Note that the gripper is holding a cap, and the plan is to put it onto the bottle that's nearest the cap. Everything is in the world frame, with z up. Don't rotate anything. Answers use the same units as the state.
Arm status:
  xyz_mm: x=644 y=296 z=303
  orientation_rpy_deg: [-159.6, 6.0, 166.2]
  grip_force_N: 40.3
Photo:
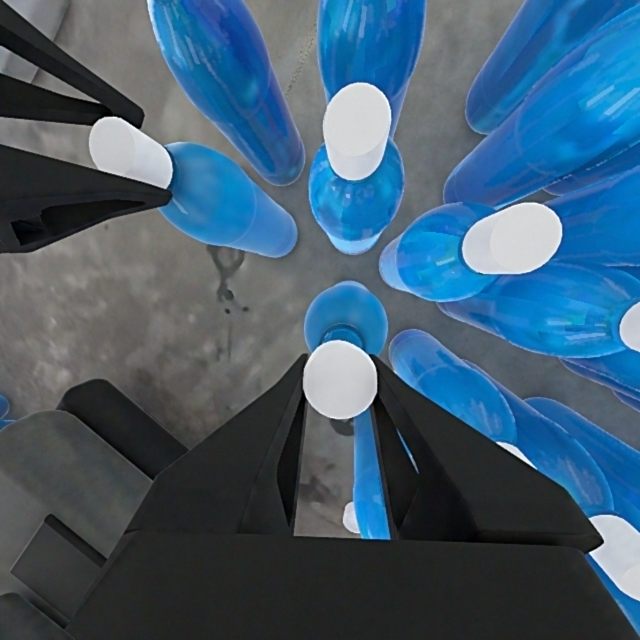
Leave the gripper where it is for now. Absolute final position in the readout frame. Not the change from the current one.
x=644 y=296 z=303
